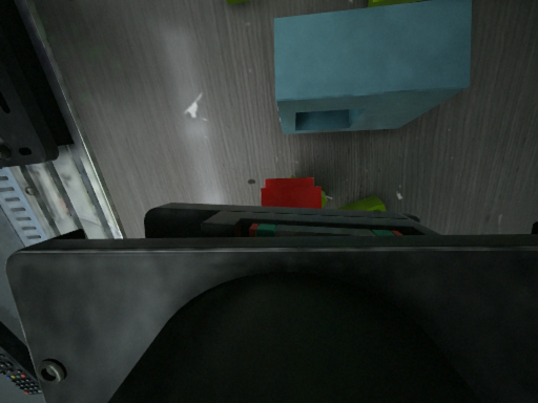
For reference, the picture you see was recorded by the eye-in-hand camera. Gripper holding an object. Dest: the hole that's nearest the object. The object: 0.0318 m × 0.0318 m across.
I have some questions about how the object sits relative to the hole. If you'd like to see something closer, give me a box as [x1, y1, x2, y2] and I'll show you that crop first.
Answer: [150, 0, 420, 270]
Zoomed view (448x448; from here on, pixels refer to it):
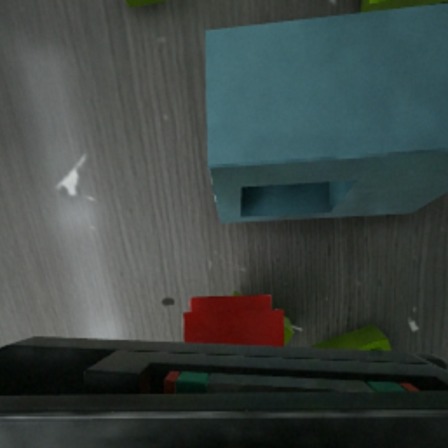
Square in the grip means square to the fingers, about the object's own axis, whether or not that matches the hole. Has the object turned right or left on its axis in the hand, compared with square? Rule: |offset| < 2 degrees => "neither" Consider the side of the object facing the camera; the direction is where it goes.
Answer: Right
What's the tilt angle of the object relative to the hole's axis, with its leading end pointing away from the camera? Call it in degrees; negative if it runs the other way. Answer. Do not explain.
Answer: 0
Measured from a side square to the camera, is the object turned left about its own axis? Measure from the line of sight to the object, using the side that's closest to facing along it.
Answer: No
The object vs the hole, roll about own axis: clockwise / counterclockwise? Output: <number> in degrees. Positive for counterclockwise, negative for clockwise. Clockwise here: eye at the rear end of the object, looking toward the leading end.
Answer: -9
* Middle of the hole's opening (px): (290, 201)
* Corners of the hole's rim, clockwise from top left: (241, 187), (358, 179), (329, 212), (241, 217)
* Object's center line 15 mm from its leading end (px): (228, 339)
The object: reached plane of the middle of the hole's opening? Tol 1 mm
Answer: No
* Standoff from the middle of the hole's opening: 32.7 mm
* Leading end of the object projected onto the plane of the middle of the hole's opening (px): (225, 204)
